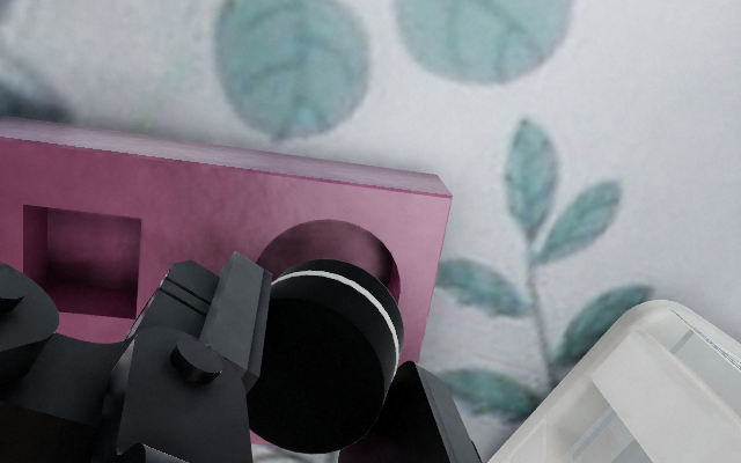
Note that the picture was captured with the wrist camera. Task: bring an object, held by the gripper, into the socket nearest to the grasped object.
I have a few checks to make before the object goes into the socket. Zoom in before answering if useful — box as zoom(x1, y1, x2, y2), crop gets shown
zoom(180, 140, 460, 420)
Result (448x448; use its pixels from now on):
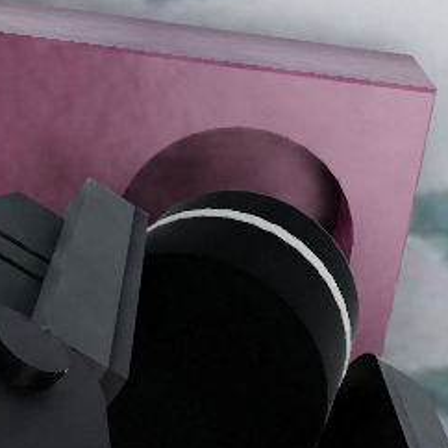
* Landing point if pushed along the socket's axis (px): (245, 265)
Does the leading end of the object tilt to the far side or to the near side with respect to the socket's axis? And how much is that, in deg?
Far side, 1°
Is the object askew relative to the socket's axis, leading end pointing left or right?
Right
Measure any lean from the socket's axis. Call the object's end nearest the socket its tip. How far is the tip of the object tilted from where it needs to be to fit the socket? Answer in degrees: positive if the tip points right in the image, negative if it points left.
+19°
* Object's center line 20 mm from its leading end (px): (190, 382)
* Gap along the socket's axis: 7.4 mm
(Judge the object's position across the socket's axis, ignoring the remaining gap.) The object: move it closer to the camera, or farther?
Closer
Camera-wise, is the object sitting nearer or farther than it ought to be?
farther
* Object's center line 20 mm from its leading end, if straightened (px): (256, 386)
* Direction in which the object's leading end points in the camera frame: [0.23, -0.32, 0.92]
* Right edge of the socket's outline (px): (353, 229)
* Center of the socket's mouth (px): (234, 240)
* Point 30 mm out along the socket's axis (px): (244, 370)
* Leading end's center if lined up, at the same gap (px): (236, 267)
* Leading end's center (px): (247, 293)
